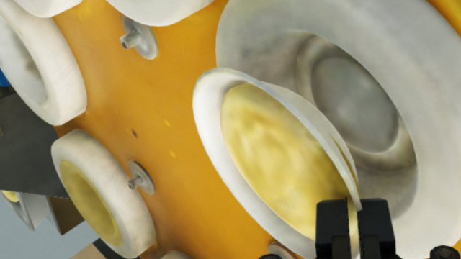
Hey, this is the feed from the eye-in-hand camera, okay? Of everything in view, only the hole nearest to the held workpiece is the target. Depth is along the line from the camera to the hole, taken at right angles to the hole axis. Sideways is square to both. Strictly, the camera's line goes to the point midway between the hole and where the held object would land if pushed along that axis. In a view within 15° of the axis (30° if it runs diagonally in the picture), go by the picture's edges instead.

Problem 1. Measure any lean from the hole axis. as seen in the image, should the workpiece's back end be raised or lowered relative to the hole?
it should be raised.
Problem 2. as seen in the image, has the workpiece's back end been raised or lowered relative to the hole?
it's been lowered.
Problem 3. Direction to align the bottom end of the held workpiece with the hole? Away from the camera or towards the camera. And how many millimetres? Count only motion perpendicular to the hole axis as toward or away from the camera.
9 mm towards
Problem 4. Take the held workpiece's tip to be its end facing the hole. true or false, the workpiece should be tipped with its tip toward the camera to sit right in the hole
false
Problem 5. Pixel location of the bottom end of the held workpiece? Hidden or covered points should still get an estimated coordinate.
[302, 146]
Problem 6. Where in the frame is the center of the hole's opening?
[324, 130]
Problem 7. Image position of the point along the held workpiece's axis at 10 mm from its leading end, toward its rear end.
[280, 164]
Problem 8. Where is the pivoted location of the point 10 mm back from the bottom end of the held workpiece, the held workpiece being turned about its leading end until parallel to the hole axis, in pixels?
[280, 162]
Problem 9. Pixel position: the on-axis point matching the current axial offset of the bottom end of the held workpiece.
[314, 137]
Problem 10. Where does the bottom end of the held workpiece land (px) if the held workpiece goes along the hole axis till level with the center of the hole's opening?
[311, 139]
